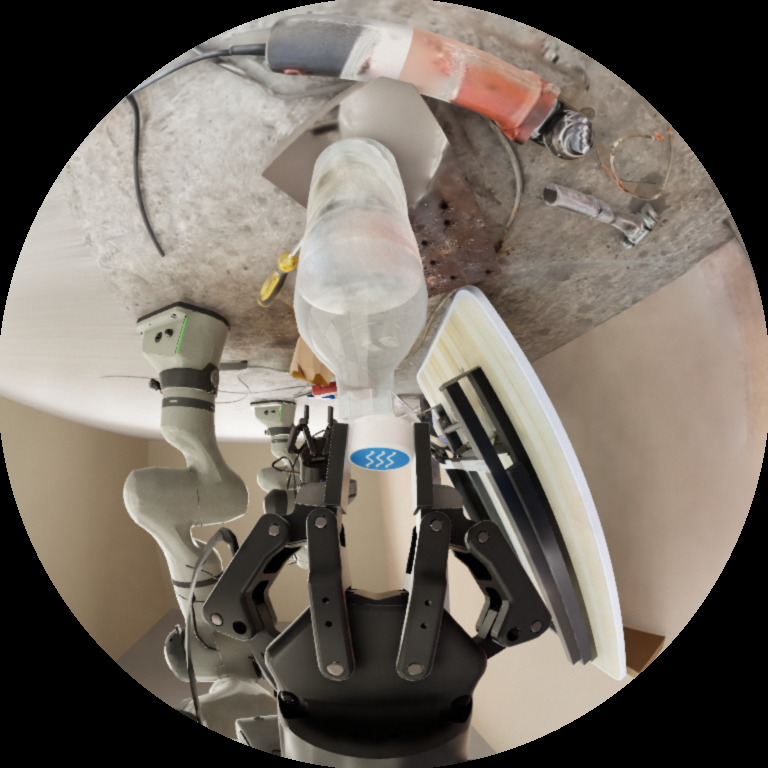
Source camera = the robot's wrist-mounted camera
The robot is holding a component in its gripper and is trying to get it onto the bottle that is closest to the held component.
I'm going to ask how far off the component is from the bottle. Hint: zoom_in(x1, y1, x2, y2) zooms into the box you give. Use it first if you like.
zoom_in(310, 360, 430, 480)
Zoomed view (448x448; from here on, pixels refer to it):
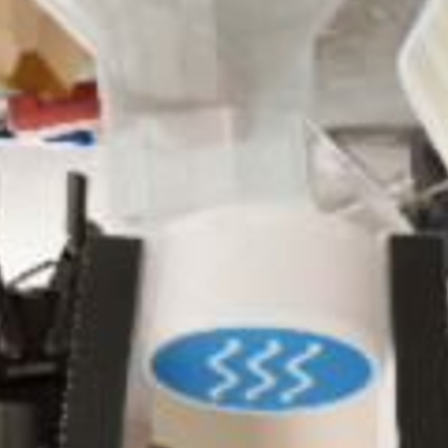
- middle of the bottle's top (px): (215, 214)
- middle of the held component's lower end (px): (265, 270)
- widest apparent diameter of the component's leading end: 250 px
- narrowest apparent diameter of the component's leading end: 118 px
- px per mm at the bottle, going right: 8.1
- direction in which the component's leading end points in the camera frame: [0.02, -0.78, 0.62]
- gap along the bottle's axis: 7 mm
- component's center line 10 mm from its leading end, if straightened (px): (272, 349)
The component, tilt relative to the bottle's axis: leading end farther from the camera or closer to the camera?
farther
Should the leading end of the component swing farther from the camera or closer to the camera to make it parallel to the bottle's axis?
closer
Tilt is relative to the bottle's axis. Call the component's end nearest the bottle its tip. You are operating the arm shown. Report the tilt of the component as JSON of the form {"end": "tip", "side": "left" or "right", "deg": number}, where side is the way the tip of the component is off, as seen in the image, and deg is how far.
{"end": "tip", "side": "right", "deg": 6.6}
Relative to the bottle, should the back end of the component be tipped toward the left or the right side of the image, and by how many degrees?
Toward the right side, 6.6 degrees
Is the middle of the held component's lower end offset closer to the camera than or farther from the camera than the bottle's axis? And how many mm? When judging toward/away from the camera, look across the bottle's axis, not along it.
Hard to tell from this view: probably between 2 mm farther and 14 mm farther. I'd look again from closer, or from another side.
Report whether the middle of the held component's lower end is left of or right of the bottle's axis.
right
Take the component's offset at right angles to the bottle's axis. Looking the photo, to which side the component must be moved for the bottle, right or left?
Left
